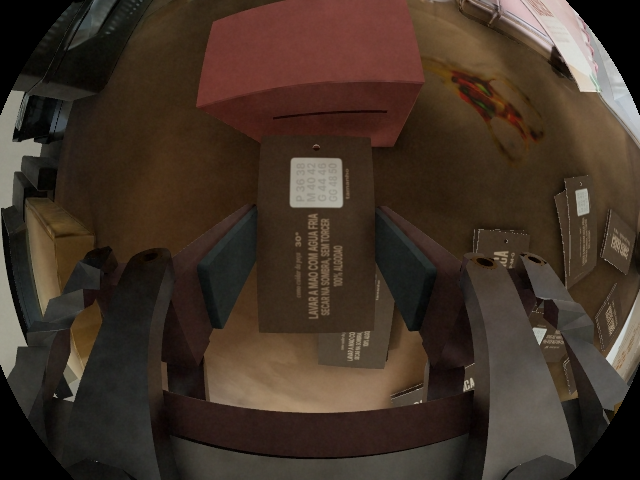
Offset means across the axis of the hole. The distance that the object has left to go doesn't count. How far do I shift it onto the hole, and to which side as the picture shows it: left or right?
5 mm to the right
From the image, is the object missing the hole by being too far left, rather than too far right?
Yes
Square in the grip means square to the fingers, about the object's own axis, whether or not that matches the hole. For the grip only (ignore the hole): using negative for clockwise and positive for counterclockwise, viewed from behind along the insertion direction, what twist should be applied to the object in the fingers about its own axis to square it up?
1.6°
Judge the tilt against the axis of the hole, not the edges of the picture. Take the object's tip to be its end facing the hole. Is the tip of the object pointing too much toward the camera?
No
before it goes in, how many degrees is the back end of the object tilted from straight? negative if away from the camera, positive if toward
+10.2°
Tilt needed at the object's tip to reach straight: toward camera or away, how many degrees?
Toward, 10.2°
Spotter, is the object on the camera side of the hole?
No
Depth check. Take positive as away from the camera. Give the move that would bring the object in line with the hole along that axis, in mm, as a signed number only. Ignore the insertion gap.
-6
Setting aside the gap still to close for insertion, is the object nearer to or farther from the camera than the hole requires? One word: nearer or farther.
farther
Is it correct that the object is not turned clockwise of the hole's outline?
No
